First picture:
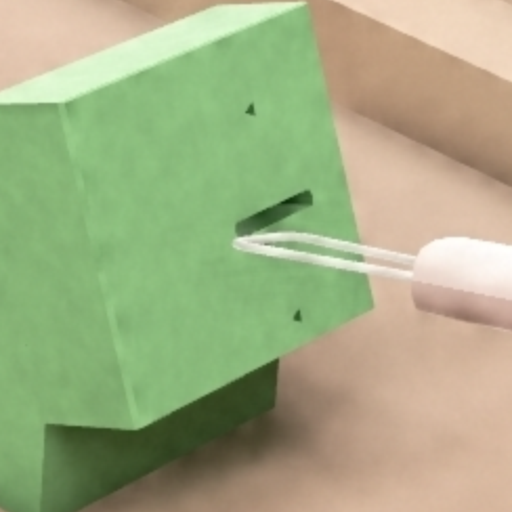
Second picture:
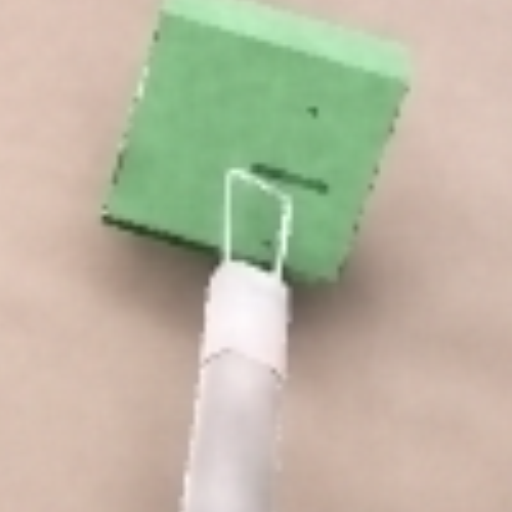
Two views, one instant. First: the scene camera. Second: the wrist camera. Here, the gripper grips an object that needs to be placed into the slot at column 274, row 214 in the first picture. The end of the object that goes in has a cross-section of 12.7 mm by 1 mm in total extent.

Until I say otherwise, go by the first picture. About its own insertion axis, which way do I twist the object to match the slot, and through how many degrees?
Counterclockwise, through 14 degrees.
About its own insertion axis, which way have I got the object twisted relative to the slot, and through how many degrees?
Clockwise, through 14 degrees.
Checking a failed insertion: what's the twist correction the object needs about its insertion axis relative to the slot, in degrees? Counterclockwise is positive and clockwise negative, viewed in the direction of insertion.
14°
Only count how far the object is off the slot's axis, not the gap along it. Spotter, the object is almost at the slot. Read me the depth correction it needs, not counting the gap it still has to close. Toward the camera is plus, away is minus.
-4 mm
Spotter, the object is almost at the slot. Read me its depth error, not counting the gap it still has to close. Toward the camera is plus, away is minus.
+4 mm
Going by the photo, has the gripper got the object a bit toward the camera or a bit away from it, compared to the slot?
A bit toward the camera, 4 mm.
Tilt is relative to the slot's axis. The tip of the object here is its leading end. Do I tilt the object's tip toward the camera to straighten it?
No.
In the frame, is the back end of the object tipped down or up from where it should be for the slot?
down
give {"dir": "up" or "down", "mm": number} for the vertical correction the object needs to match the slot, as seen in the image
{"dir": "up", "mm": 3}
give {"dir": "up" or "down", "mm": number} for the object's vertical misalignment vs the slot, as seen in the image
{"dir": "down", "mm": 3}
